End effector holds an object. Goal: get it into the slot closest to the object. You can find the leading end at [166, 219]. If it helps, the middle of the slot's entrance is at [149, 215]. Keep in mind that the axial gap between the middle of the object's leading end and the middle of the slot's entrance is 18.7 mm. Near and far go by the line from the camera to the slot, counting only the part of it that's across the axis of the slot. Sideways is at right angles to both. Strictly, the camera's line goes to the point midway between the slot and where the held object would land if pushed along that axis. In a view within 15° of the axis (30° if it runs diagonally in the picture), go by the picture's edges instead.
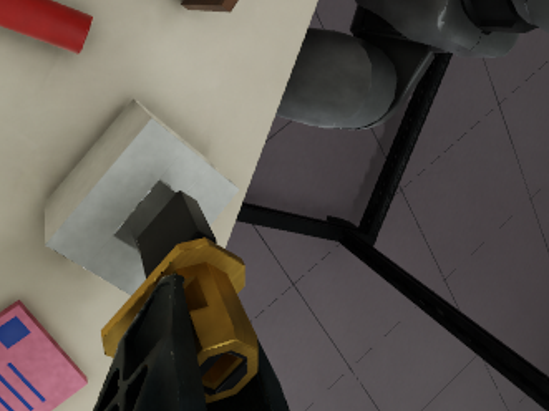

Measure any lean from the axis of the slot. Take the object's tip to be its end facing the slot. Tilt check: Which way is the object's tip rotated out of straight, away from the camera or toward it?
The tip is rotated 6° toward the camera.
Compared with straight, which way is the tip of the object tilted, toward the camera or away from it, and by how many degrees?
Toward the camera, 6°
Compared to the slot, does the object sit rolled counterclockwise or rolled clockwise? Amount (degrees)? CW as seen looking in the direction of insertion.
Counterclockwise, 4 degrees
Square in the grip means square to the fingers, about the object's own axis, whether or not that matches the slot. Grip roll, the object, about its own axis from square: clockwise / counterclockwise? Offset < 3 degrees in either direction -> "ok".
ok
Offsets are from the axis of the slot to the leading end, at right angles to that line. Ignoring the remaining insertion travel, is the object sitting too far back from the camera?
No.
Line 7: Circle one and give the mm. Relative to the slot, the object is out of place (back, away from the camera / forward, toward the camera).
Forward, toward the camera, 7.1 mm
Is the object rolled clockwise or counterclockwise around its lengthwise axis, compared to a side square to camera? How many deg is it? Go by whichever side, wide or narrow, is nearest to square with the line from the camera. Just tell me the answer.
Counterclockwise, 34 degrees
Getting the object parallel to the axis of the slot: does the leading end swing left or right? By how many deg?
Left, 7 degrees
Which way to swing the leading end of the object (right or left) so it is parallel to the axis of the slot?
Left
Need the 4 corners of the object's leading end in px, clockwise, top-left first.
[178, 187], [197, 199], [154, 248], [134, 238]
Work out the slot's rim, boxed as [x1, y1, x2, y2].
[113, 179, 182, 251]
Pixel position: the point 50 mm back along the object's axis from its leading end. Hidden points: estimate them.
[211, 345]
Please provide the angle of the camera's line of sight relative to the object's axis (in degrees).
41 degrees
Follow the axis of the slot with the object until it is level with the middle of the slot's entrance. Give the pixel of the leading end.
[153, 195]
